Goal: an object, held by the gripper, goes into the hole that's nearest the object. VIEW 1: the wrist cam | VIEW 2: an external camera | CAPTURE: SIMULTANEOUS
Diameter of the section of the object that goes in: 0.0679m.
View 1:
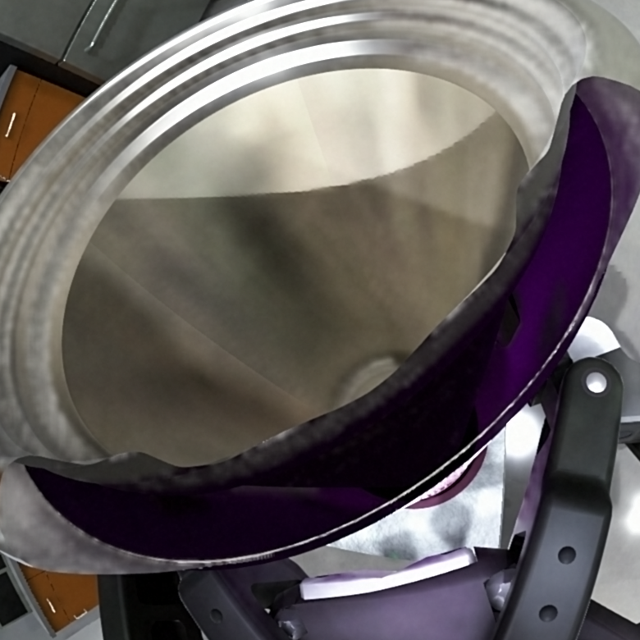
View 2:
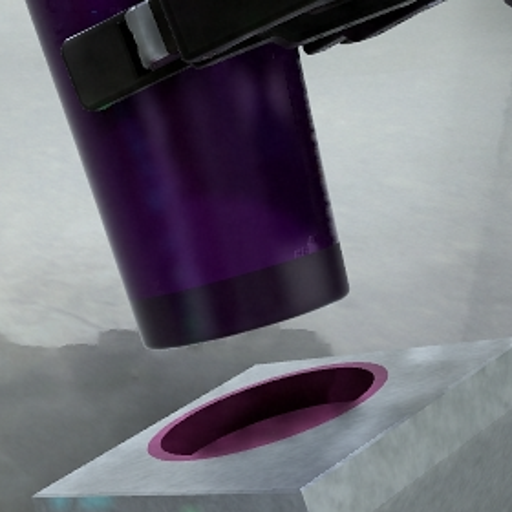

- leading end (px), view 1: (404, 428)
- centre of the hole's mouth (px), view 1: (413, 434)
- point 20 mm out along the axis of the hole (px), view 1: (403, 428)
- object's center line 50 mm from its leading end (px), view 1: (381, 397)
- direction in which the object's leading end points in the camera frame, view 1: [0.13, 0.48, 0.87]
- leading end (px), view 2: (247, 322)
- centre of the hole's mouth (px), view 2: (266, 409)
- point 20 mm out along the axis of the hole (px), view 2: (246, 351)
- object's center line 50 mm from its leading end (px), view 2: (205, 168)
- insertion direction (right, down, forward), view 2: [0.33, 0.93, 0.16]
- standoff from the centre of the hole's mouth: 28.4 mm
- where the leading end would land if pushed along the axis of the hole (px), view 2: (275, 405)
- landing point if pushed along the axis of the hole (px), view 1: (418, 438)

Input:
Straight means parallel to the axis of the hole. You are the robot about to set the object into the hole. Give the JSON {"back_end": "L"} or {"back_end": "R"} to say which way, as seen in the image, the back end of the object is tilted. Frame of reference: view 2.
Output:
{"back_end": "R"}

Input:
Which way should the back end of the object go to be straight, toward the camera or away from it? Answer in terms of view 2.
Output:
Toward the camera, by 6°.

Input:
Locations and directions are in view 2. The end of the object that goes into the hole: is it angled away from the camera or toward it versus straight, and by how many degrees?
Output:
Toward the camera, 6°

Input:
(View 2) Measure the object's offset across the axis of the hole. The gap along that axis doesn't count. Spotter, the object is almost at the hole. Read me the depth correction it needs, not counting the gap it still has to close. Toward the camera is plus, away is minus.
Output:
+0.8 mm

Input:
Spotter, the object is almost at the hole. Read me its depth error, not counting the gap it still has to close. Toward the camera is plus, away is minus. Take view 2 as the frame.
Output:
-0.8 mm

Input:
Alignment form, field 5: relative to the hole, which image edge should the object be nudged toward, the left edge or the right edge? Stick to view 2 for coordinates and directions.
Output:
Left edge

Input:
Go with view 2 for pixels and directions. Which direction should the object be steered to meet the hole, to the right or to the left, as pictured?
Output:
It should be steered to the left.

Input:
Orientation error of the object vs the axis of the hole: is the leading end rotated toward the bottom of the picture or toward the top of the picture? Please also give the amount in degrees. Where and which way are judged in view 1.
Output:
down, 1 deg

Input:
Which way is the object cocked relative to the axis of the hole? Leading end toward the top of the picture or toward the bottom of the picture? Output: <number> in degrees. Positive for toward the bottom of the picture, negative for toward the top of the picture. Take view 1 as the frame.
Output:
1
